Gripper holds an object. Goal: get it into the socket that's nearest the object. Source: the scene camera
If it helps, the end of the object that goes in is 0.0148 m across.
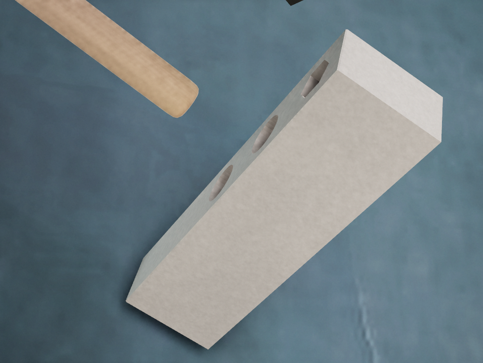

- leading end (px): (189, 104)
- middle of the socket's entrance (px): (264, 134)
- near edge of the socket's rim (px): (269, 136)
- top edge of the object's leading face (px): (200, 89)
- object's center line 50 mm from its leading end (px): (75, 19)
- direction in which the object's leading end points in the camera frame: [0.78, 0.57, 0.25]
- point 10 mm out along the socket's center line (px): (242, 119)
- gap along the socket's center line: 29.7 mm
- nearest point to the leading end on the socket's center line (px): (198, 90)
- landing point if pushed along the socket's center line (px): (255, 147)
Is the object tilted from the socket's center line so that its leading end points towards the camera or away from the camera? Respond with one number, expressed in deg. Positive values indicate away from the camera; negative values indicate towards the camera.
1
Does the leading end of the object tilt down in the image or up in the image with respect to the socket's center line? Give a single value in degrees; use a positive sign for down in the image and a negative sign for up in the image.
4
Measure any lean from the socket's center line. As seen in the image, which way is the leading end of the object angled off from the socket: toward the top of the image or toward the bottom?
bottom
